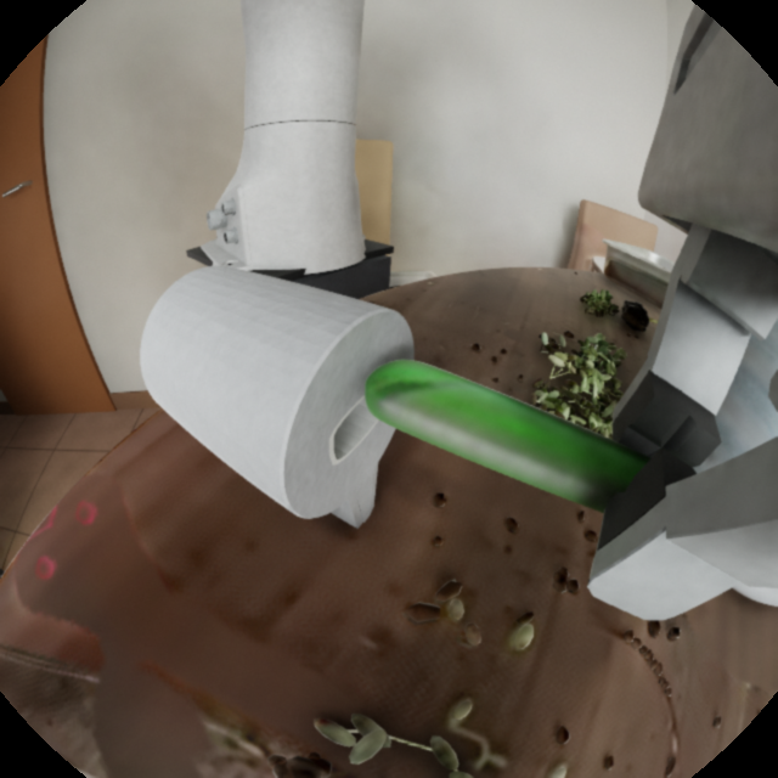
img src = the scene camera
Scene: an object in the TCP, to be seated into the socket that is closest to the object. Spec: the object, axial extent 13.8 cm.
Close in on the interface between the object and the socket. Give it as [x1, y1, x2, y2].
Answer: [230, 160, 700, 630]
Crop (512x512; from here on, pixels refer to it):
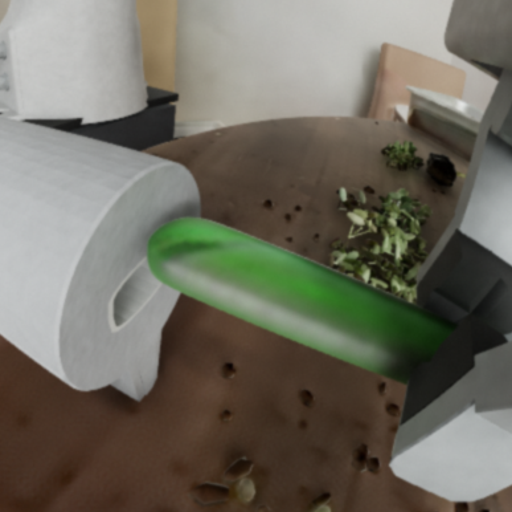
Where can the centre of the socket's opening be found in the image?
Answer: [143, 284]
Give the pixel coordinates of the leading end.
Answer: [156, 237]
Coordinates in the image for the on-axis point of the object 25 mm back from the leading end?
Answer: [287, 293]
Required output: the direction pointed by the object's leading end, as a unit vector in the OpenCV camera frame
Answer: [-0.85, -0.36, 0.37]
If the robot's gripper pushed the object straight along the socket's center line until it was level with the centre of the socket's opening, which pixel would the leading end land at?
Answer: [144, 232]
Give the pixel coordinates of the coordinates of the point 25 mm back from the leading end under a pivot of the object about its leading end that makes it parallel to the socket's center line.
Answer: [287, 292]
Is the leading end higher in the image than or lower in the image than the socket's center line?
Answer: Higher
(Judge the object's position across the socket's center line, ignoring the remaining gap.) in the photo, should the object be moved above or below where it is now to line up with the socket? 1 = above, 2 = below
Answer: 2
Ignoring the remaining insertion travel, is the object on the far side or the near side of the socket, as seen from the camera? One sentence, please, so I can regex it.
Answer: It is on the near side.
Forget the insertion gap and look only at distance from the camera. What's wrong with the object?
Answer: Too close to the camera.
